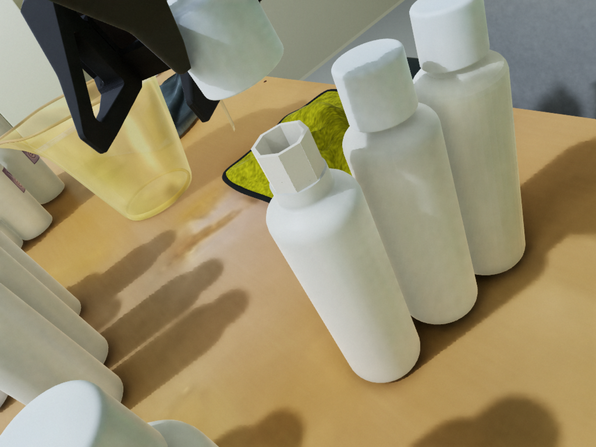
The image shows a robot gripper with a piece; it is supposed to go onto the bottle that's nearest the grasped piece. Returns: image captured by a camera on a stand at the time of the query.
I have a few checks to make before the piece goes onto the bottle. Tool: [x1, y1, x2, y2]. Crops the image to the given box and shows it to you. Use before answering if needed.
[160, 0, 420, 260]
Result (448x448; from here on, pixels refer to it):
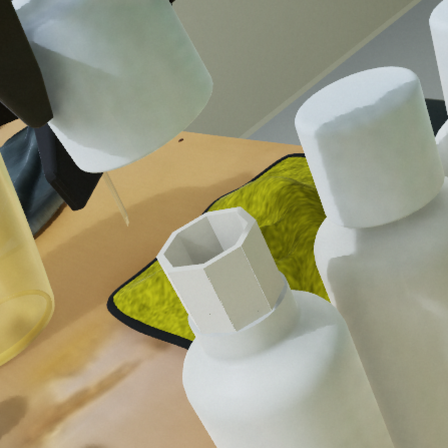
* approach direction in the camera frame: [0.37, 0.70, 0.61]
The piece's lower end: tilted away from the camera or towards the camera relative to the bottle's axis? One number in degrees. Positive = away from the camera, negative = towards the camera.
1.8
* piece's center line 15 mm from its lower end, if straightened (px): (98, 30)
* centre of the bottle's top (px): (205, 237)
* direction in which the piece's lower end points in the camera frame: [0.45, 0.63, 0.63]
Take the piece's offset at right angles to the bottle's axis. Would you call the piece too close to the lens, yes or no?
Yes
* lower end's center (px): (144, 122)
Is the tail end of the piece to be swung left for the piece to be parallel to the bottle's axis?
no
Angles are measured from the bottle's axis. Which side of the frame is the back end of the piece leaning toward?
Left
